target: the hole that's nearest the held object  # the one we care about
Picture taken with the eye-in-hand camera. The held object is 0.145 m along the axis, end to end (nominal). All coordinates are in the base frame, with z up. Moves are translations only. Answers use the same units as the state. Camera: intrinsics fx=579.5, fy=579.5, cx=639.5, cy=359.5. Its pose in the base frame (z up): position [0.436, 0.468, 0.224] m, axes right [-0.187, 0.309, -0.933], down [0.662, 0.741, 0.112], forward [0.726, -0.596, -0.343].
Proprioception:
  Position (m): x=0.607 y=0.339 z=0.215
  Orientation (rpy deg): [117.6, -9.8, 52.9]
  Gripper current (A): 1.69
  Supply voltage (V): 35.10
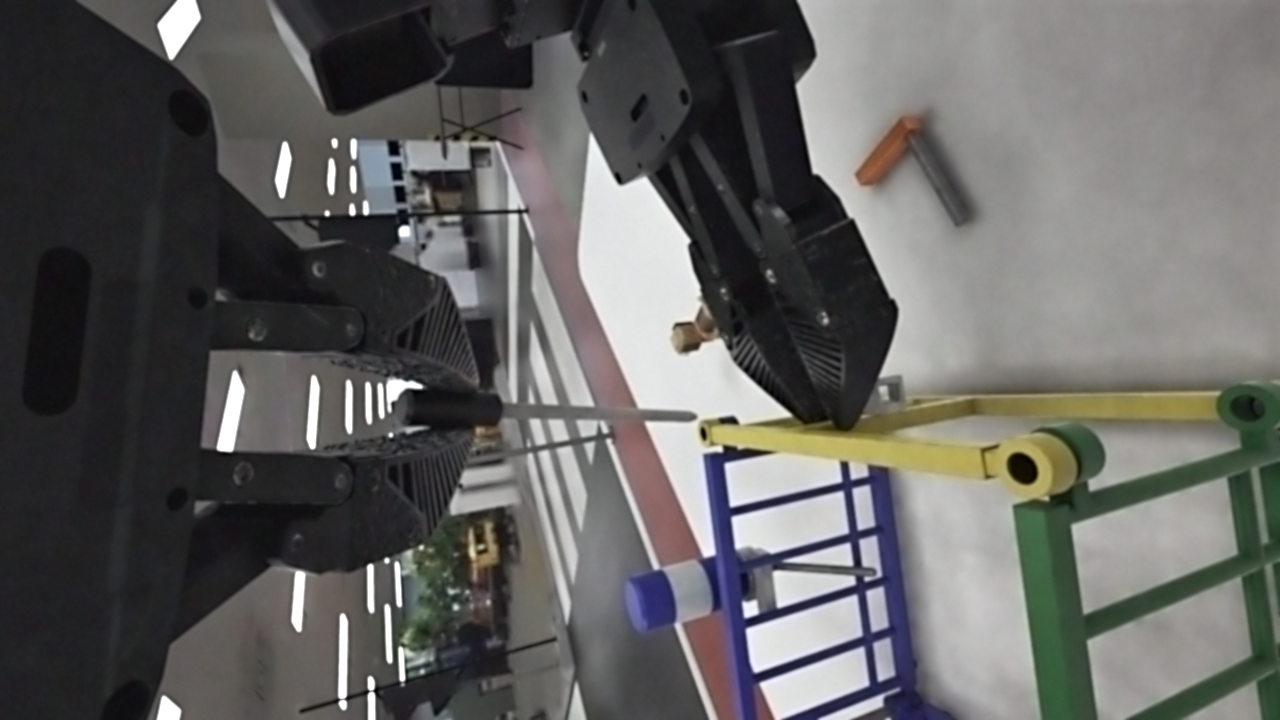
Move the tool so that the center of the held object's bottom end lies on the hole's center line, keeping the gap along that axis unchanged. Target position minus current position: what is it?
x=0.006 y=0.007 z=0.000
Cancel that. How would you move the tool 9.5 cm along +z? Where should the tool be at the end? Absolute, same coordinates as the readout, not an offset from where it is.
x=0.607 y=0.339 z=0.310
